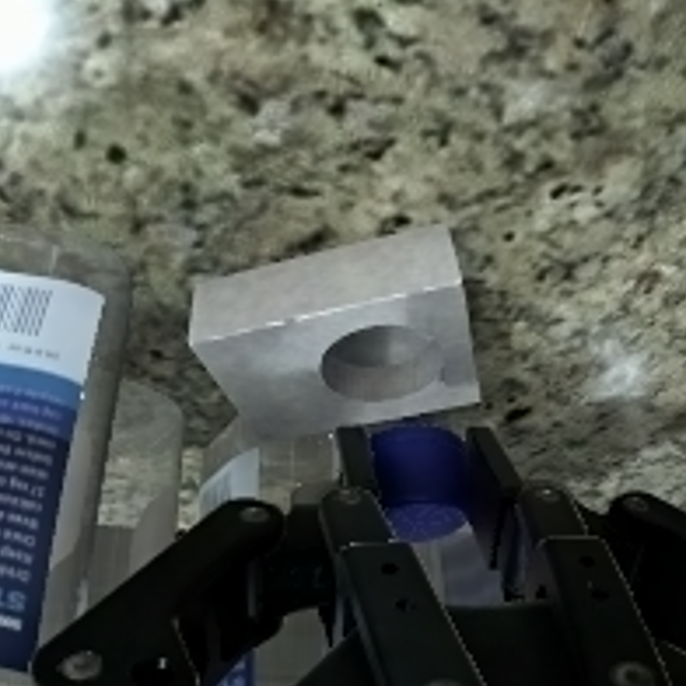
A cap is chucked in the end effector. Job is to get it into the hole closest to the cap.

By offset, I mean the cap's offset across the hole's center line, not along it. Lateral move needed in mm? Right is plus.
-5.0 mm
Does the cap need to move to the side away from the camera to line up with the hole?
No
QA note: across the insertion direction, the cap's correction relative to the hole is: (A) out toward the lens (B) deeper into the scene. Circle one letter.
A
